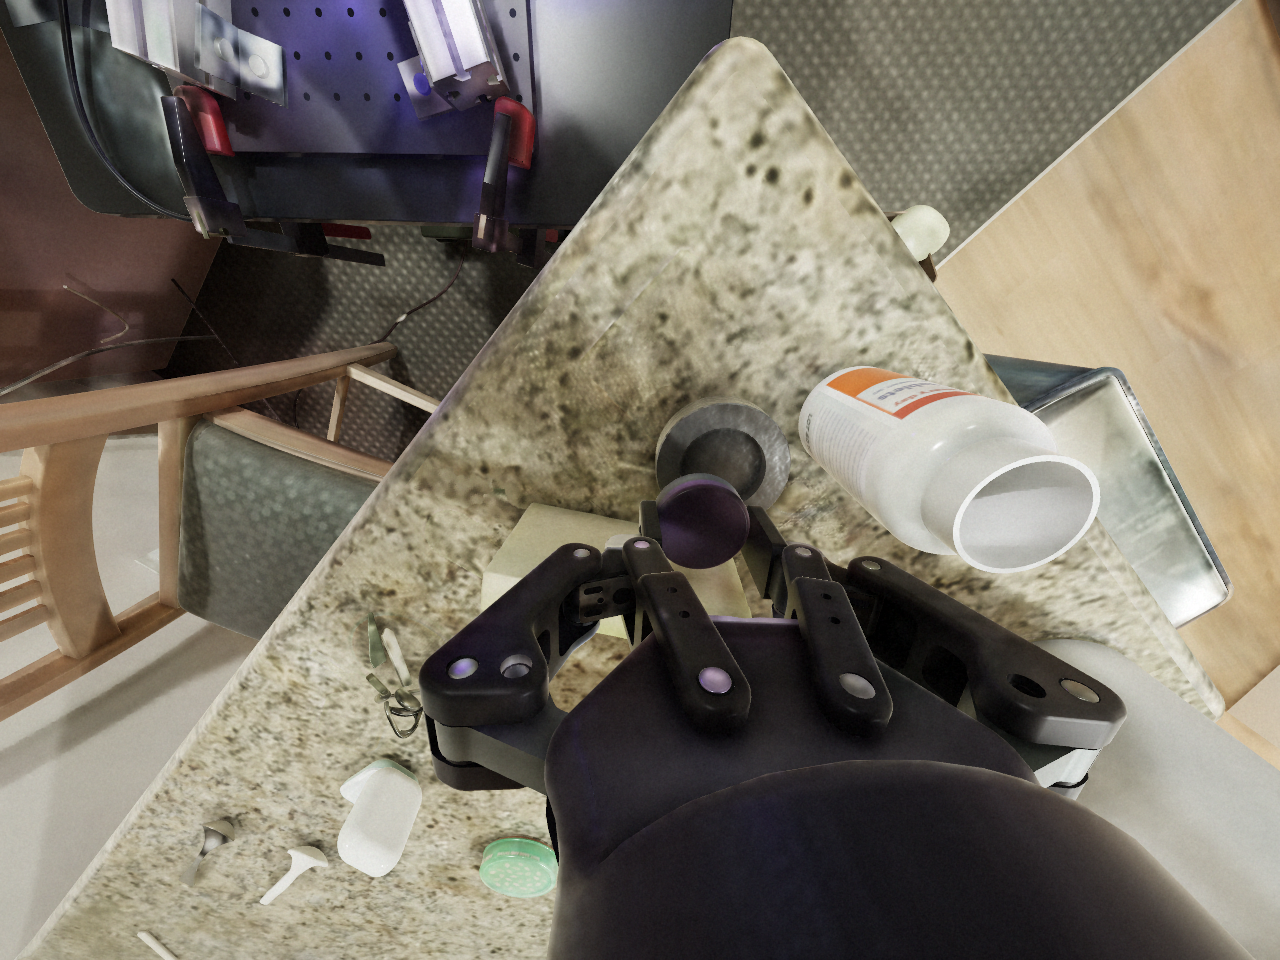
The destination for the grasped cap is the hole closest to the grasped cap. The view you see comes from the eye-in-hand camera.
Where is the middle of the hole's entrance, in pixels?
[722, 469]

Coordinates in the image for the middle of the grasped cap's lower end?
[697, 514]

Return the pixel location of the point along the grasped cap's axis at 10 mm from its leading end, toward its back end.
[700, 525]

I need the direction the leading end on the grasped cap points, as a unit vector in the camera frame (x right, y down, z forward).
[-0.03, -0.38, 0.93]

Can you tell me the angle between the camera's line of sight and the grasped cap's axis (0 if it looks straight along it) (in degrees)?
29

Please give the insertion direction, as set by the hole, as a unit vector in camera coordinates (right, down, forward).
[0.04, -0.39, 0.92]

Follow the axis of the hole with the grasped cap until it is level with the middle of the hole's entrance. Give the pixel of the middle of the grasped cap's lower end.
[692, 490]

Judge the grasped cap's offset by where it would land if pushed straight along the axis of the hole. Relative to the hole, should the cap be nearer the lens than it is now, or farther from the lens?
Nearer

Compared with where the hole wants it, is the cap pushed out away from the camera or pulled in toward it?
Pushed out
